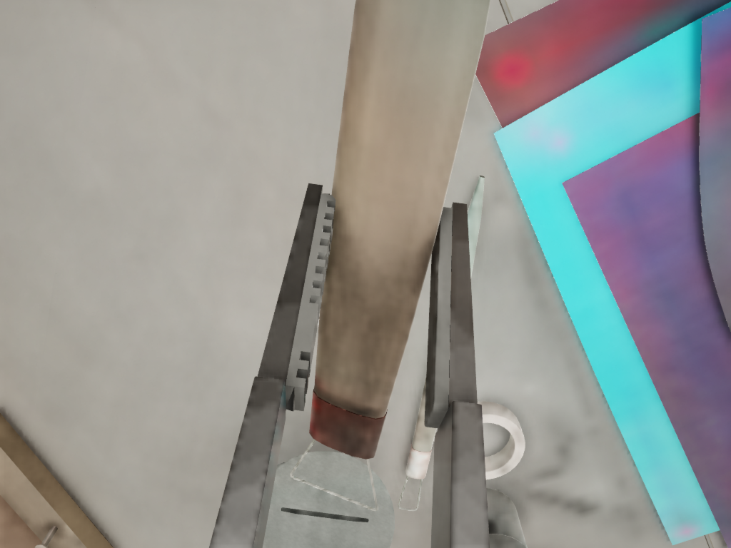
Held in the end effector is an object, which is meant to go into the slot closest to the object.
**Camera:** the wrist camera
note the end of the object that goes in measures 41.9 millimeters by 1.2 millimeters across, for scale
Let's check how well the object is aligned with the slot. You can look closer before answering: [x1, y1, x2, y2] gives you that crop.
[170, 178, 540, 548]
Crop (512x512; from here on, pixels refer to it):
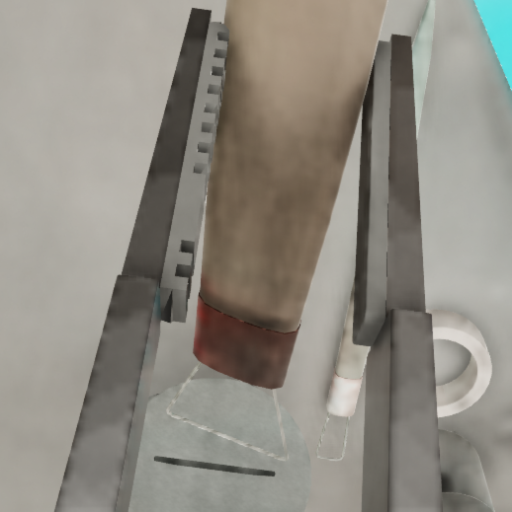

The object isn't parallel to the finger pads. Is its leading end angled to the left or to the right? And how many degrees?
Left, 1°

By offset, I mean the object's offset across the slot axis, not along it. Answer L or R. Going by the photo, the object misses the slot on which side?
R

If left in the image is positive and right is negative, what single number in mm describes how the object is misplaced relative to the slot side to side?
-1.9 mm

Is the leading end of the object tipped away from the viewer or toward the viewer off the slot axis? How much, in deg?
Away, 1°

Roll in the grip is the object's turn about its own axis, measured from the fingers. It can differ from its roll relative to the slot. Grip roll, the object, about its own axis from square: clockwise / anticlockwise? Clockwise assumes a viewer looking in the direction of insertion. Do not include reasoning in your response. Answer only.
Clockwise

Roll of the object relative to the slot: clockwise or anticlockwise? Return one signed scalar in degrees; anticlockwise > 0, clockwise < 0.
-15

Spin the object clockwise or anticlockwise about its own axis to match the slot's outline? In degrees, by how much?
Anticlockwise, 15°

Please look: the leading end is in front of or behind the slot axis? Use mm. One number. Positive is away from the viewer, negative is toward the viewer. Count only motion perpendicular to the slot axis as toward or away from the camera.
-4.3

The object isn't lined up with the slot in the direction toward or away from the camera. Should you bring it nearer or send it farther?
Farther
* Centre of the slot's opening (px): (214, 466)
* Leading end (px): (225, 437)
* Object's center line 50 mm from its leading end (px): (240, 360)
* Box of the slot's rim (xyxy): [154, 456, 275, 476]
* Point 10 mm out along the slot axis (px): (216, 454)
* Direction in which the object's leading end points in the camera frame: [-0.12, 0.68, 0.72]
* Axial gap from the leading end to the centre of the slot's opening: 34.0 mm
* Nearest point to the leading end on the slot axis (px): (222, 423)
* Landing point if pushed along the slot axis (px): (217, 479)
